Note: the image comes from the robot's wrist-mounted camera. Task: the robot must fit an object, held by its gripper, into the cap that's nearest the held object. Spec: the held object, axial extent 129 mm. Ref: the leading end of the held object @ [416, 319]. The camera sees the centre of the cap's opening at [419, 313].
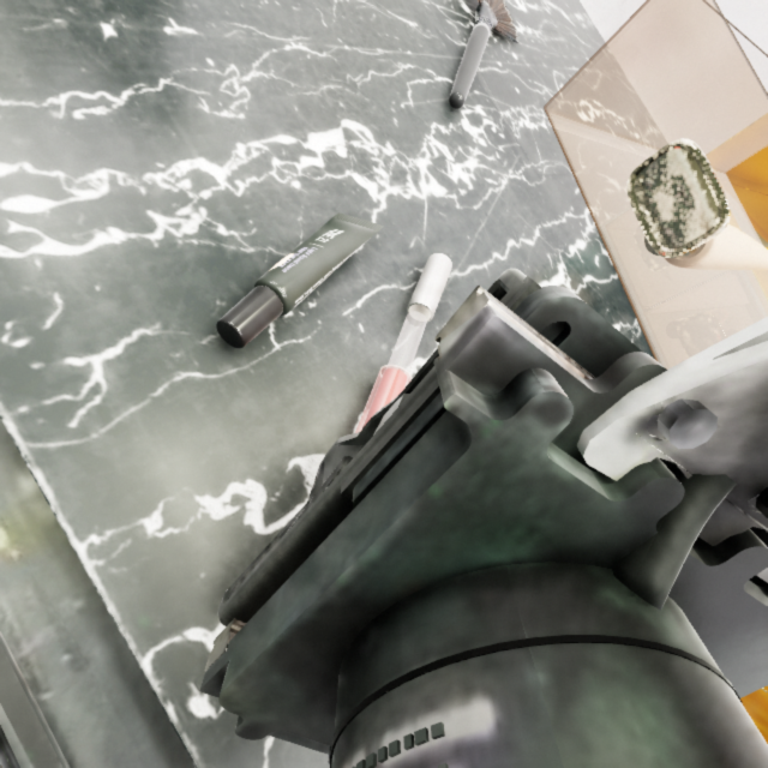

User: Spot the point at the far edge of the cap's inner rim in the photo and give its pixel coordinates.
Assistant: [416, 320]
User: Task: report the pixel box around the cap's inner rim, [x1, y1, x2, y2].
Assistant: [408, 304, 431, 321]
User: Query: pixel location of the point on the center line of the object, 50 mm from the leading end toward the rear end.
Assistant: [387, 398]
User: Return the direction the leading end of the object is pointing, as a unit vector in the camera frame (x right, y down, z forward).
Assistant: [0.30, -0.77, 0.57]
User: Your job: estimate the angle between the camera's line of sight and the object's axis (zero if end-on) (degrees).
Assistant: 46 degrees
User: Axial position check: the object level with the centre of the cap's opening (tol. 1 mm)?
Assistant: no
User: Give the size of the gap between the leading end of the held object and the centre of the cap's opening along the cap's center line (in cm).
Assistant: 0.67 cm
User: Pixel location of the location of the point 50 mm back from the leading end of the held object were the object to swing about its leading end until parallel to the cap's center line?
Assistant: [383, 400]
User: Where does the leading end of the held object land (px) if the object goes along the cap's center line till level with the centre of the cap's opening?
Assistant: [420, 309]
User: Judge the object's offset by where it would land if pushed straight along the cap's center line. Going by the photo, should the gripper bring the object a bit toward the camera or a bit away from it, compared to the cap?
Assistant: A bit away from the camera, 2.5 mm.
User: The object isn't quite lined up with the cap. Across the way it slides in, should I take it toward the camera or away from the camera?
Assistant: away
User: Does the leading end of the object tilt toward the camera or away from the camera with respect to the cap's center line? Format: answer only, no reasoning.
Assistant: away
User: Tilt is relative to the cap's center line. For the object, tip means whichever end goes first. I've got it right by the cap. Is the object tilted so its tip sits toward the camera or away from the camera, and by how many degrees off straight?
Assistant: Tip away from the camera, 3°
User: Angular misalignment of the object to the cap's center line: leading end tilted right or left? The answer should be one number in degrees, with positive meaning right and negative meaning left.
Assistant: -1
